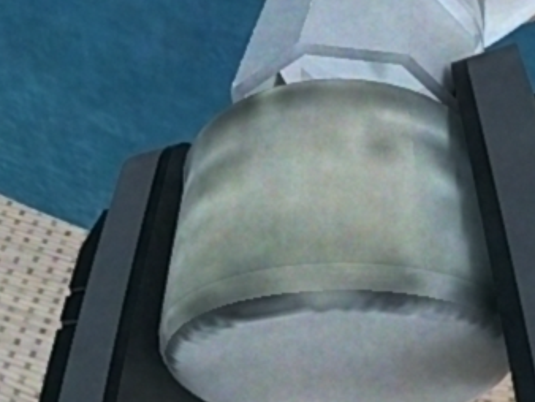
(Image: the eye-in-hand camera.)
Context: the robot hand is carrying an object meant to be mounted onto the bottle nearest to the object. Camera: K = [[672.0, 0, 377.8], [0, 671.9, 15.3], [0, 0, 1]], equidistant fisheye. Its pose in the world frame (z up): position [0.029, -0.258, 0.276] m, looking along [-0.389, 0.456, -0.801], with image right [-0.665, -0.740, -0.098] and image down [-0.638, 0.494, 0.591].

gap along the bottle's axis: 3.7 mm
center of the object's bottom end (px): (338, 191)
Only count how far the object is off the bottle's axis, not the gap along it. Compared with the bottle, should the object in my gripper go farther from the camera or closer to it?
It should go closer to the camera.
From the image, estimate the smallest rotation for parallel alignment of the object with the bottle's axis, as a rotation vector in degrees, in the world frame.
[-6, 6, 0]
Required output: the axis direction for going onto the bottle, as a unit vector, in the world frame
[0.00, 0.00, -1.00]
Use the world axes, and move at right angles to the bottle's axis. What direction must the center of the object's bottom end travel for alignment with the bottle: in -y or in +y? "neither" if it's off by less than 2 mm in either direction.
-y
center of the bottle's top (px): (349, 138)
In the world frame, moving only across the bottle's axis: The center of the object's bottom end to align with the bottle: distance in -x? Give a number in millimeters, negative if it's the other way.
-2.7
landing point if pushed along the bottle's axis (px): (343, 165)
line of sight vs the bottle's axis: 47.5 deg
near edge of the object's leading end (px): (358, 77)
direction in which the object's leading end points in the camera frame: [-0.05, -0.59, 0.80]
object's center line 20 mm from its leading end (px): (341, 367)
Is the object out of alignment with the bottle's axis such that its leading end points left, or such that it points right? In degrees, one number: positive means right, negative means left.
-8.3
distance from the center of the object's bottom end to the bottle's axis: 4.4 mm
